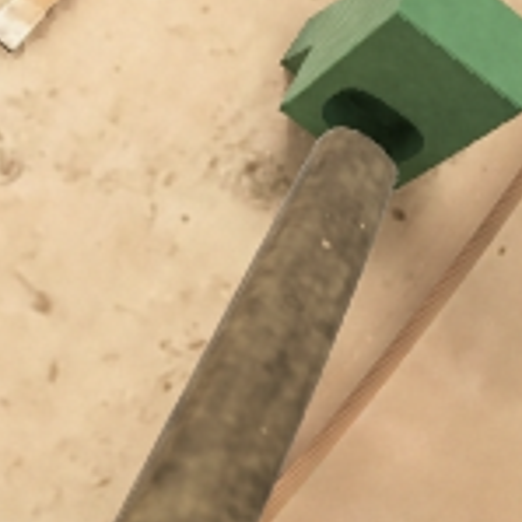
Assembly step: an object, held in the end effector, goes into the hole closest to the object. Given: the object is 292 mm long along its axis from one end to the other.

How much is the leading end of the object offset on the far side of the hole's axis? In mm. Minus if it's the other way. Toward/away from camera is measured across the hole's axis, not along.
0.3

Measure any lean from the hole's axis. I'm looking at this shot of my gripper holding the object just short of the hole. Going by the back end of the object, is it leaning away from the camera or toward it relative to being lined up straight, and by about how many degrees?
Toward the camera, 9°

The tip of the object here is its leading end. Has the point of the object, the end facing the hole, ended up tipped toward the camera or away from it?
Away from it

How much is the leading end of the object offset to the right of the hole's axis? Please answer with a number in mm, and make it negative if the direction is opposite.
-0.3

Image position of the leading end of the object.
x=359, y=153

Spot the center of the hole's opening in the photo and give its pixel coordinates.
x=372, y=127

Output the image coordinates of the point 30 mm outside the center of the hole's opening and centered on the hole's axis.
x=336, y=207

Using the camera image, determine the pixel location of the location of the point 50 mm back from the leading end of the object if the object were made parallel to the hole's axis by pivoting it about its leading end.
x=293, y=298

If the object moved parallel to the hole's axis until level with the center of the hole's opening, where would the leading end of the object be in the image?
x=370, y=127
